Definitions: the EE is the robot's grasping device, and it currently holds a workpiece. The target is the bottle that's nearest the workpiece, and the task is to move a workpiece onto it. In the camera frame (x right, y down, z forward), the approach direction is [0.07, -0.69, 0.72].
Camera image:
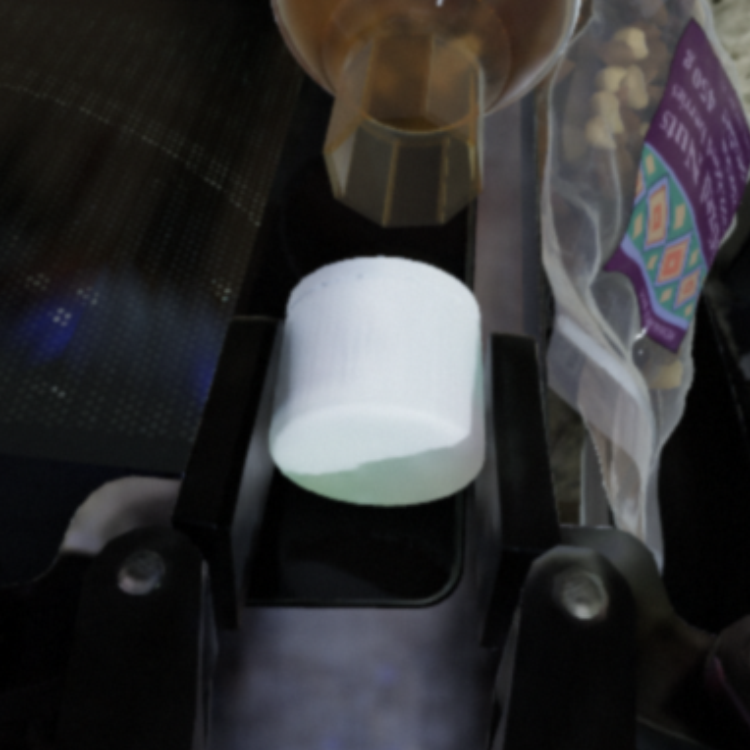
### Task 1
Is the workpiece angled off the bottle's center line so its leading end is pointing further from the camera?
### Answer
no
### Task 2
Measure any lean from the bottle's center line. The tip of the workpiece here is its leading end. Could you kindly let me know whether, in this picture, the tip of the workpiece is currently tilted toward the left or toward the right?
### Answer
The tip is tilted toward the left.
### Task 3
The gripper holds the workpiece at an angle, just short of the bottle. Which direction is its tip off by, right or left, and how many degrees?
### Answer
Left, 2 degrees
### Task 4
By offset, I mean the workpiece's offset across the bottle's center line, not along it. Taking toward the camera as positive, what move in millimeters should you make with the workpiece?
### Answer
16 mm
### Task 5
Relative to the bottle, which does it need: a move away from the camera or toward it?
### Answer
toward
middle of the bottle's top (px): (403,172)
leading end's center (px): (383,316)
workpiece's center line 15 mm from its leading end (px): (375,402)
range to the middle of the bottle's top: 13.7 cm
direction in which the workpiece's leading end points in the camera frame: [0.05, -0.75, 0.66]
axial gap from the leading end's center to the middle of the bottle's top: 16 mm
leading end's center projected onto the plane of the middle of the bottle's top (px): (392,241)
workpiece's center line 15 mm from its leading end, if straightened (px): (373,397)
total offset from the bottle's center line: 16 mm
